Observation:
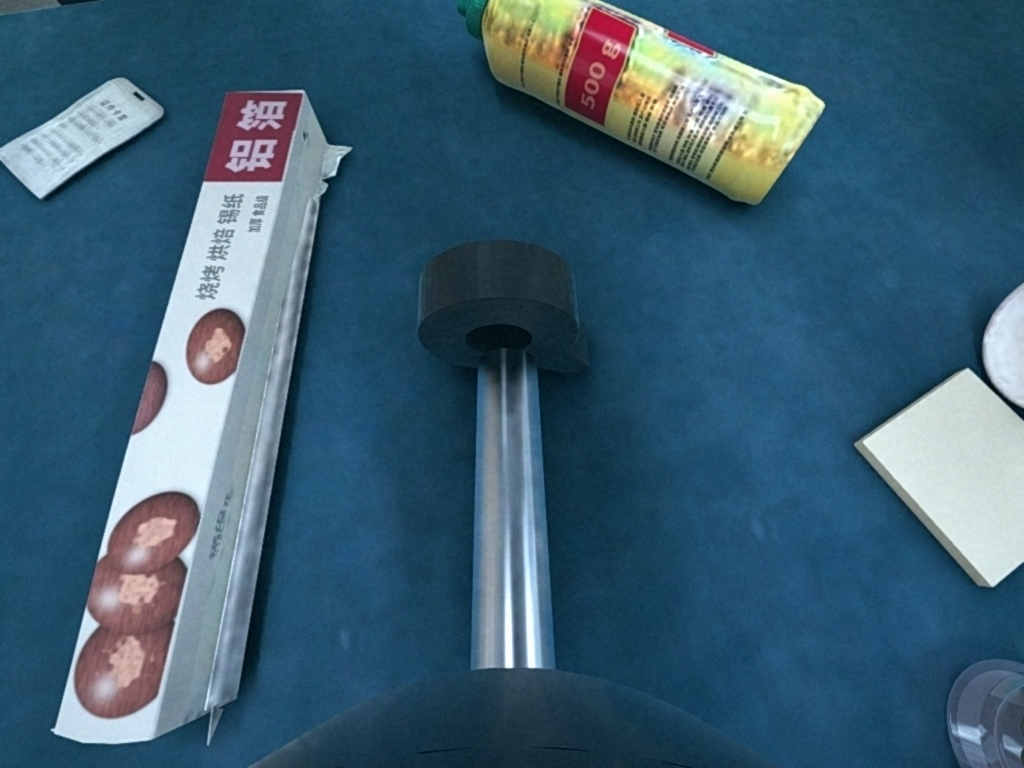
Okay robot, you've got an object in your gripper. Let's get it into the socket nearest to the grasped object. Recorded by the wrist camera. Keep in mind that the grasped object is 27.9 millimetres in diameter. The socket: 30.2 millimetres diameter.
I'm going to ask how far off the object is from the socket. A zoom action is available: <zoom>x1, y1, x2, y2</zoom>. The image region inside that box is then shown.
<zoom>410, 300, 690, 580</zoom>
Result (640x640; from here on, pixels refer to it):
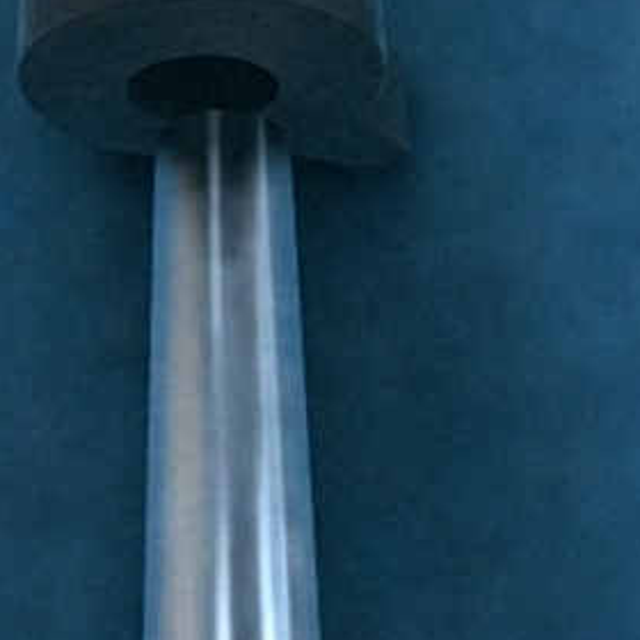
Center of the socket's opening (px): x=203, y=91
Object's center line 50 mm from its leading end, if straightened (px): x=230, y=389
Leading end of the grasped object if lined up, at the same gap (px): x=203, y=118
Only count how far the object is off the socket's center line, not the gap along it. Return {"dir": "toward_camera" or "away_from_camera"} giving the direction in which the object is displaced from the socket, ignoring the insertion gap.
{"dir": "away_from_camera"}
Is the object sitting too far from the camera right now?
Yes
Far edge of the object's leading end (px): x=223, y=185
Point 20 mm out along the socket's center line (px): x=205, y=186
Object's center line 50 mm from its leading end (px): x=226, y=372
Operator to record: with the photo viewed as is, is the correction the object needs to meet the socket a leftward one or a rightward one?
Leftward
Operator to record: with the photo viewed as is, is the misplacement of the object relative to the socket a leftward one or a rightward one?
Rightward
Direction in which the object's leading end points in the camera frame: [-0.02, -0.84, 0.54]
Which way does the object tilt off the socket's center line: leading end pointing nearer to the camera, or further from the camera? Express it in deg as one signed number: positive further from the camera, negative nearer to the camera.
+13
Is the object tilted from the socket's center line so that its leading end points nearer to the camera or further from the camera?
Further
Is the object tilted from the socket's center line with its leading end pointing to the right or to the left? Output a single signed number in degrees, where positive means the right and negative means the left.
+1
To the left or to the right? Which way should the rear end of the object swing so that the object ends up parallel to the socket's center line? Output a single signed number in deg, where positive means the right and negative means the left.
+1
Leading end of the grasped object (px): x=222, y=148
